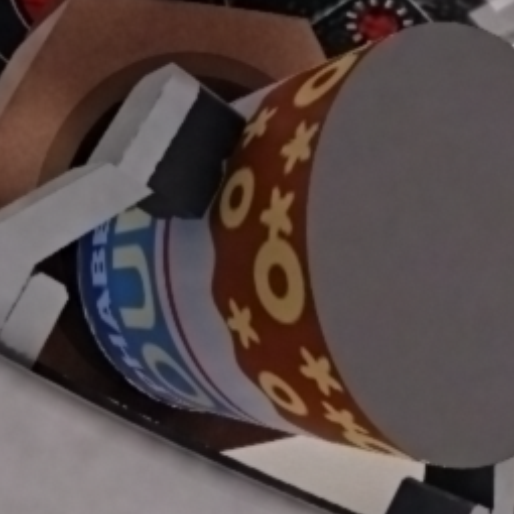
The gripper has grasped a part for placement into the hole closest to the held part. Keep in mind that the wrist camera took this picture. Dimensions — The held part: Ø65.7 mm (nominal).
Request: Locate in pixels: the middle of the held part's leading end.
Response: (214, 266)
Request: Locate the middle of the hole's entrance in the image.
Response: (207, 227)
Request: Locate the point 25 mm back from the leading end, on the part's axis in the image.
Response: (275, 261)
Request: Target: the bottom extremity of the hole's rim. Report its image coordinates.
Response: (206, 381)
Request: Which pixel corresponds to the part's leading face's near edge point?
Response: (75, 265)
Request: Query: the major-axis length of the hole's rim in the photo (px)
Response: 306 px
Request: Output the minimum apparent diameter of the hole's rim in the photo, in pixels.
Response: 271 px
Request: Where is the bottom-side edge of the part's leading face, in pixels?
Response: (218, 410)
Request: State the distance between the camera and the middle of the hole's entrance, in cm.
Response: 17.1 cm
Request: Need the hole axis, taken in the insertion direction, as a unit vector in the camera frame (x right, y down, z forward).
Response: [-0.55, 0.03, 0.83]
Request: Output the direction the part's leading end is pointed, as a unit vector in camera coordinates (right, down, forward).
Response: [-0.56, 0.10, 0.83]
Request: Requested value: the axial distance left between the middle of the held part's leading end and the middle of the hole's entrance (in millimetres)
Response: 3 mm
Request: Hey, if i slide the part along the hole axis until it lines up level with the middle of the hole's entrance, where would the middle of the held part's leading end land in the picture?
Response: (209, 265)
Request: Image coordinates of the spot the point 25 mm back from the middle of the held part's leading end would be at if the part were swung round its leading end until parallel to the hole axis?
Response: (274, 269)
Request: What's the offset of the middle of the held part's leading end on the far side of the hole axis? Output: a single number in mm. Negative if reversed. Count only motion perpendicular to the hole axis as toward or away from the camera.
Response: 1
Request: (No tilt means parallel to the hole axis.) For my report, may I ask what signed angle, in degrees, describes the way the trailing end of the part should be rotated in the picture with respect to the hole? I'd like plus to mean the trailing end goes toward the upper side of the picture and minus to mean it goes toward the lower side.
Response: -4°
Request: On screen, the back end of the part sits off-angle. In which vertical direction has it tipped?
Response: Up
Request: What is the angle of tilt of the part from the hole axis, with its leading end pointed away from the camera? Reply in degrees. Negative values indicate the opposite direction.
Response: -1
